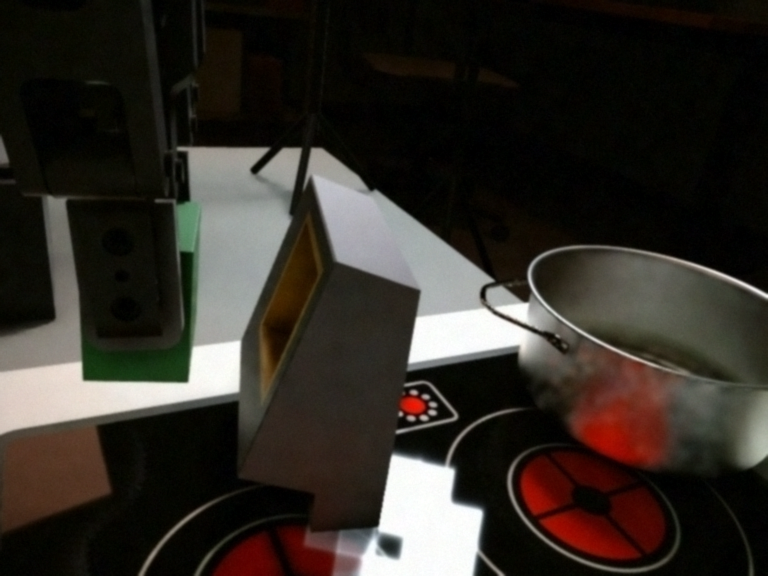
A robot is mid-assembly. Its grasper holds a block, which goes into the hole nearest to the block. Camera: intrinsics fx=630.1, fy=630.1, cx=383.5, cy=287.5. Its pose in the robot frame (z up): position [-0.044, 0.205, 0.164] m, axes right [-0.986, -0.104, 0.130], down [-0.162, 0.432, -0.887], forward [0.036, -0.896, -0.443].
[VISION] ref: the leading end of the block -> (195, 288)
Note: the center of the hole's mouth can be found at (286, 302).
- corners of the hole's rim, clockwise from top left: (306, 220), (318, 274), (264, 394), (262, 324)
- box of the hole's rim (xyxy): [262, 220, 318, 394]
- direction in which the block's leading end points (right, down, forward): [0.97, 0.06, 0.25]
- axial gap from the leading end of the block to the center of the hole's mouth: 27.5 mm
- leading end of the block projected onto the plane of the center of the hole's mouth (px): (288, 316)

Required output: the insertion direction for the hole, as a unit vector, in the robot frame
[-0.91, -0.27, -0.30]

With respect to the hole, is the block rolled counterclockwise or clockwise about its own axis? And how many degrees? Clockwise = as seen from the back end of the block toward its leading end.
counterclockwise, 1 degree

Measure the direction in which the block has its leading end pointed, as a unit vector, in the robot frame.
[-0.95, -0.30, -0.04]

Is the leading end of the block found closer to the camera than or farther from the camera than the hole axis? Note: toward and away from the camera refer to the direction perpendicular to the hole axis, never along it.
closer

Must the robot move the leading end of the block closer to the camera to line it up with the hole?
no

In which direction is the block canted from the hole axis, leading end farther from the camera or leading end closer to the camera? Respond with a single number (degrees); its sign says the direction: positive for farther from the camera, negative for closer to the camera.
-6

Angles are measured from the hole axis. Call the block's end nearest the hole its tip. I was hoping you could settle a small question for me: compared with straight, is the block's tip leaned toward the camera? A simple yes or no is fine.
Yes

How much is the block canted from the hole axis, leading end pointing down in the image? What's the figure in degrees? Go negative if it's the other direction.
-14

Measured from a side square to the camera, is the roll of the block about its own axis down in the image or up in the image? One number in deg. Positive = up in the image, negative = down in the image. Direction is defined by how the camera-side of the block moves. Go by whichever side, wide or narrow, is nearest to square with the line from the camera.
-26

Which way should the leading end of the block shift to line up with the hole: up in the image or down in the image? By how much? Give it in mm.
up, 3.8 mm

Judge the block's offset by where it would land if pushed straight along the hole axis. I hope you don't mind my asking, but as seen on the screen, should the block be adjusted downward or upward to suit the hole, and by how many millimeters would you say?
Upward, 3.8 mm

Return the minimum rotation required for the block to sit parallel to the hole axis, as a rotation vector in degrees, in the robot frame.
[5, -15, -1]
